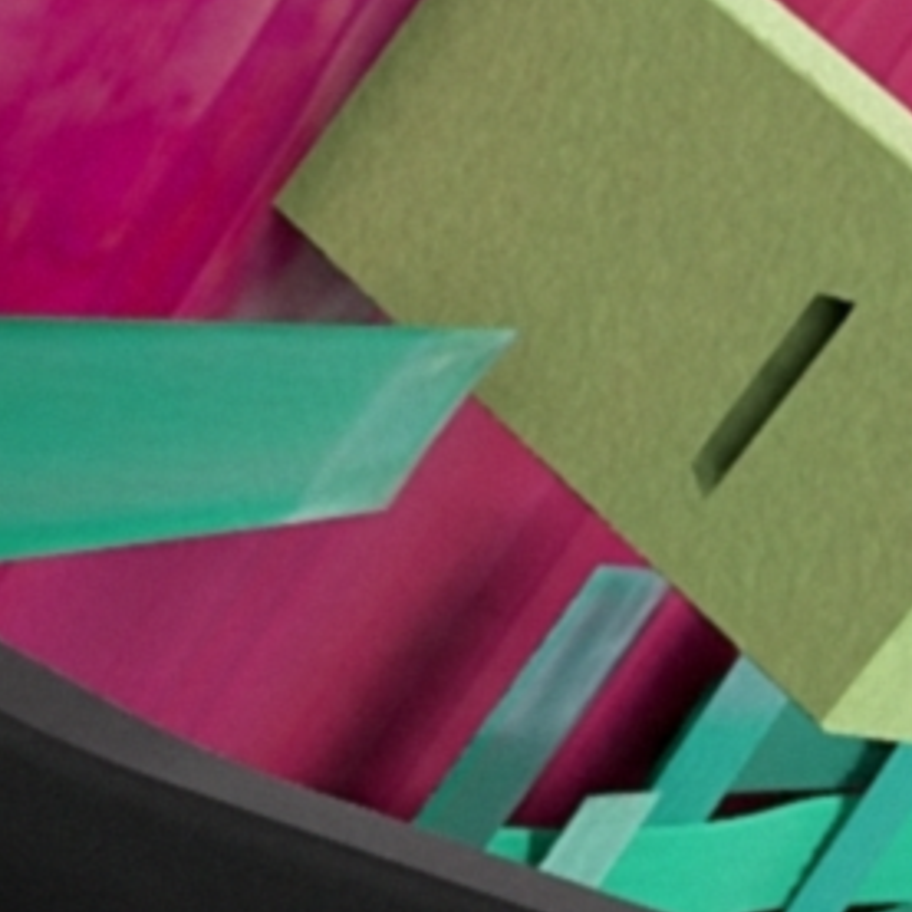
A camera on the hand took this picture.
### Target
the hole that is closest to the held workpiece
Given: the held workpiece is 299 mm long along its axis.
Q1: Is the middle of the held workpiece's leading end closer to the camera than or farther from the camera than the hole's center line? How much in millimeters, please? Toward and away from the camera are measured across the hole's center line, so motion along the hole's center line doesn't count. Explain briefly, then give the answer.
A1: Leading end at (451, 417), hole at (766, 390)
Gap along the axis ≈ 18.1 mm
Pushed straight in, it lands at (577, 449)
Its miss has a component of 166.3 px farther from the camera
Scale that way ≈ 12.71 px/mm
Offset = 166.3 / 12.71 = 13.1 mm
Final answer: 13.1 mm farther

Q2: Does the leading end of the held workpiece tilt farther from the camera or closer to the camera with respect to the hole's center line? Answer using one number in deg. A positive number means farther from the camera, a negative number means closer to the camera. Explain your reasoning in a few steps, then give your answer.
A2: If it were straight, the held workpiece would be seen about 30° from end-on
It's seen about 17° from end-on
Its back end leans 30 - 17 = 13° closer to the camera, so its leading end points farther from the camera
Final answer: 13

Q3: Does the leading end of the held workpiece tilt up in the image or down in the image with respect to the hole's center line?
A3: Up

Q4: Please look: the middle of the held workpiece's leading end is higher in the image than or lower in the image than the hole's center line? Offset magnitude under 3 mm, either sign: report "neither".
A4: Lower
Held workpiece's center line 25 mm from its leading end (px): (328, 423)
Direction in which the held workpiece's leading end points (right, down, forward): [0.28, 0.01, 0.96]
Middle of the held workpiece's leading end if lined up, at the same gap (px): (650, 353)
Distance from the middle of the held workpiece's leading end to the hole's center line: 15.1 mm
